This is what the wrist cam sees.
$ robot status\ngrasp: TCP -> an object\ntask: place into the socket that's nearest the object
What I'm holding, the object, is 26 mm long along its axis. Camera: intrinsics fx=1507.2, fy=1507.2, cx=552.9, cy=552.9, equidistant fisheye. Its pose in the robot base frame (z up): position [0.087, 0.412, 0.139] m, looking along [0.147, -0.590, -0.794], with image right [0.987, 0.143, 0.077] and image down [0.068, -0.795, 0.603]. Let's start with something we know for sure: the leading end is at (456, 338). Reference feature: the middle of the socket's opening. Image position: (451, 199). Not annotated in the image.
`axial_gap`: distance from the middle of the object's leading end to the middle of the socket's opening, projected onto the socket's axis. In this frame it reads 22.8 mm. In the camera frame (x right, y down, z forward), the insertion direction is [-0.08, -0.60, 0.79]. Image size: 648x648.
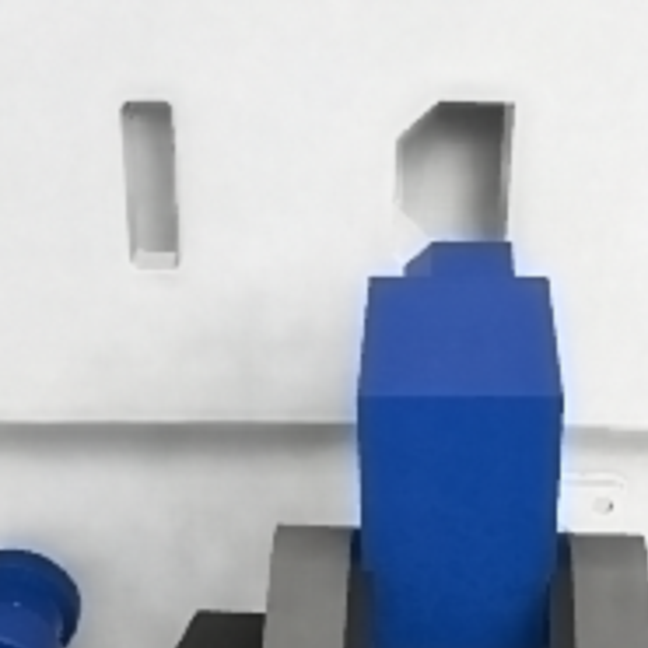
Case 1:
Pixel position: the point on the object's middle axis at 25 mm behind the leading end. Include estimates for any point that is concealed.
(459, 528)
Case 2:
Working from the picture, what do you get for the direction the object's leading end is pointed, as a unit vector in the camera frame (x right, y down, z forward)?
[-0.06, -0.60, 0.80]
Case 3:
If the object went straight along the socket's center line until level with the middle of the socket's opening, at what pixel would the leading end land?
(451, 215)
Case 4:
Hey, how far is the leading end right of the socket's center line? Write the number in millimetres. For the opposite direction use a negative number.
-0.1
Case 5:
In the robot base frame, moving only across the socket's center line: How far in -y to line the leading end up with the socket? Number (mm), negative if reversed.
-1.6
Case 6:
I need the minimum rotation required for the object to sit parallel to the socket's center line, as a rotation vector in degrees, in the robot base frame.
[0, 1, 0]
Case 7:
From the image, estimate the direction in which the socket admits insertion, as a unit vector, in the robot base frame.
[0.00, 0.00, -1.00]
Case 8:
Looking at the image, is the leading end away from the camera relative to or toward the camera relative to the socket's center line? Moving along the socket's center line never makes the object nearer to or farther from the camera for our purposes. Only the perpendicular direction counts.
Away
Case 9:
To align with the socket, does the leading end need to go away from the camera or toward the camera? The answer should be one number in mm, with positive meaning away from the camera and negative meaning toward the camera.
-1.6
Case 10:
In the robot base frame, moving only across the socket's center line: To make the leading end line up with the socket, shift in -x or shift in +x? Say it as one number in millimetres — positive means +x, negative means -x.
-0.2
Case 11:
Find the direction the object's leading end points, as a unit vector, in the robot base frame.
[0.02, -0.01, -1.00]
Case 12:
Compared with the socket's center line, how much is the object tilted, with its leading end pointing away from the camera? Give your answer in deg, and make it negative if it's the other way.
0
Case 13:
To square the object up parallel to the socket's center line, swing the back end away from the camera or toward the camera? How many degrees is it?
0°
